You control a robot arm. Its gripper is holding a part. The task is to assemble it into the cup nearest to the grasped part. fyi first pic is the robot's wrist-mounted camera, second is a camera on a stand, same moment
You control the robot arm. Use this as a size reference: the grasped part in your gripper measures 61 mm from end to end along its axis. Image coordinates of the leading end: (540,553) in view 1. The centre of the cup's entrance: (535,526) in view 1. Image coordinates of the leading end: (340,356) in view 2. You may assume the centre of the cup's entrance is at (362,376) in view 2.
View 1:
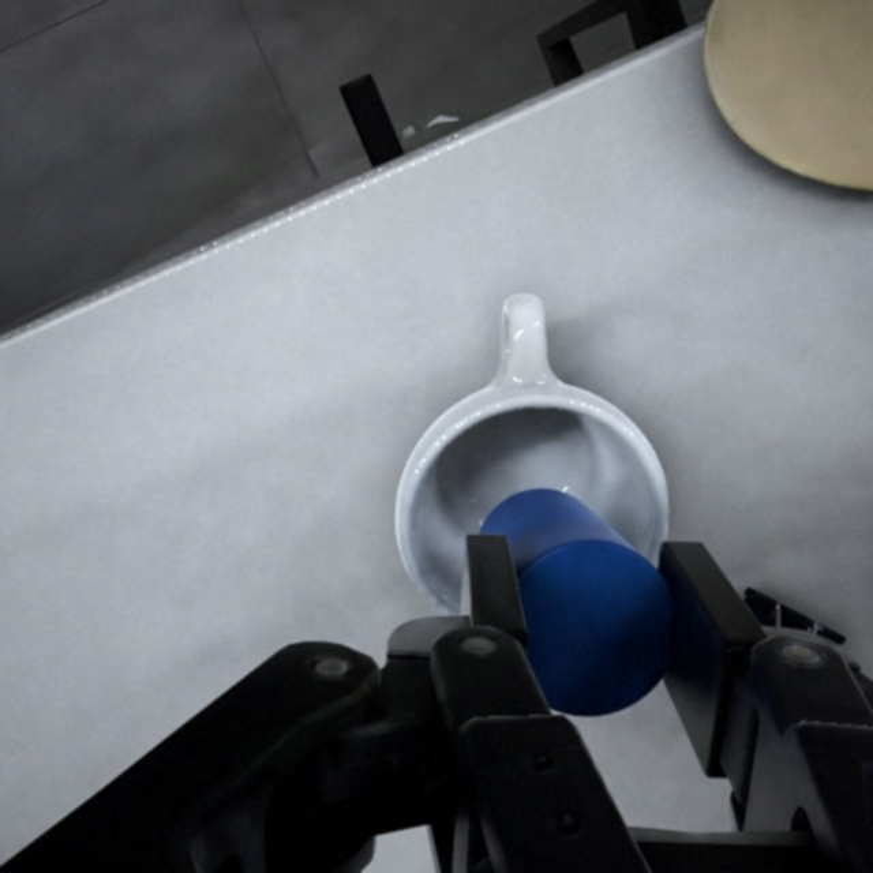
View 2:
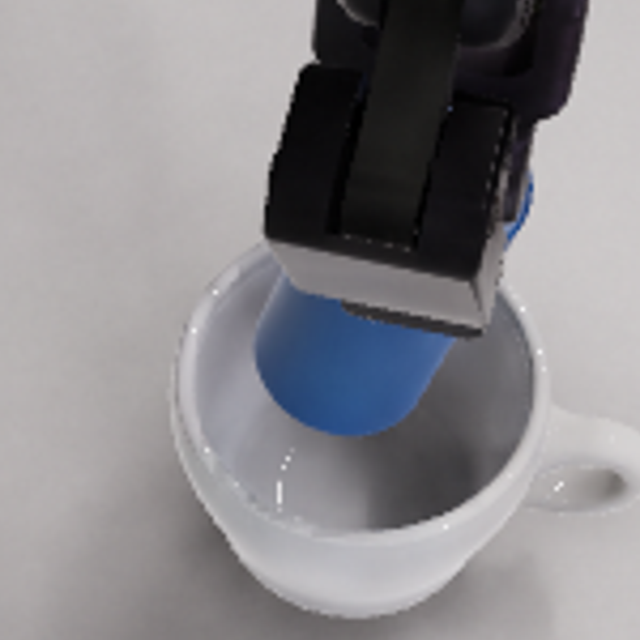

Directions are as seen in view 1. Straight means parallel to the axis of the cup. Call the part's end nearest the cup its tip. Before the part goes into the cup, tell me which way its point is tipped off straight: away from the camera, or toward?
Away

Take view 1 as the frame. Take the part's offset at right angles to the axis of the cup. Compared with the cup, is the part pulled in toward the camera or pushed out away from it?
Pushed out

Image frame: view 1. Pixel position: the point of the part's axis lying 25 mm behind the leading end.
(557,578)

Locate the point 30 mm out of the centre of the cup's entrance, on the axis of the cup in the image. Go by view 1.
(556,585)

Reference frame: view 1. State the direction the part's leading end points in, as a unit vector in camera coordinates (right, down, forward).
[-0.03, -0.09, 1.00]

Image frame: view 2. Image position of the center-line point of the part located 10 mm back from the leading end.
(355,328)

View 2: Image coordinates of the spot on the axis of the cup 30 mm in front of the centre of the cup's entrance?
(369,283)

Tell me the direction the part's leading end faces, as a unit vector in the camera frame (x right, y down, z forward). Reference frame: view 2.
[-0.30, 0.47, 0.83]

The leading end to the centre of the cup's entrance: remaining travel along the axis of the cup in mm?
6 mm

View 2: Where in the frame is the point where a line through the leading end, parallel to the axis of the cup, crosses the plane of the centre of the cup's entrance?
(338,374)

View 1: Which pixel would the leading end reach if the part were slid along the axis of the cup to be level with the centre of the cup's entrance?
(536,542)
